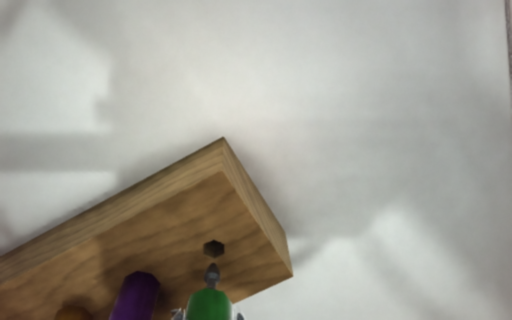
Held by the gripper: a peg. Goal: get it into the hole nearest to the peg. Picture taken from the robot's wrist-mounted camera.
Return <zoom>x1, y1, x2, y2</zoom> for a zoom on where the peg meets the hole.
<zoom>150, 210, 250, 310</zoom>
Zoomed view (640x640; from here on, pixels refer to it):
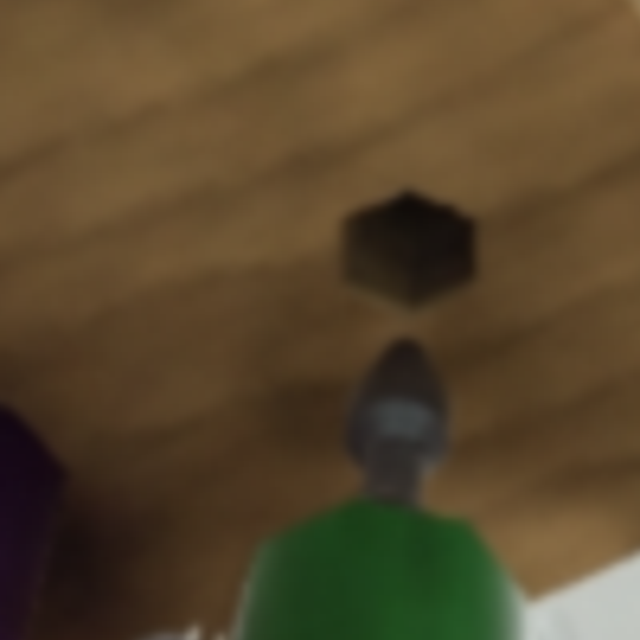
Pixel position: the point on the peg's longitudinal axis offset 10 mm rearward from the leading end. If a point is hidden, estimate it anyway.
(390, 502)
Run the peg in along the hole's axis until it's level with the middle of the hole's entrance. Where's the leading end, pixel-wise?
(409, 292)
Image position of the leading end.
(405, 349)
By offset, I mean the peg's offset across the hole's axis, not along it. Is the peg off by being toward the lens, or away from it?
Away from the lens, 2.3 mm.
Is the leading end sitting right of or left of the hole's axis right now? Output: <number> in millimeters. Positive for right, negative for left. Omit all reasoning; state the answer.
+0.1
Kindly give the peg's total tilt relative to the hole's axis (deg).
1
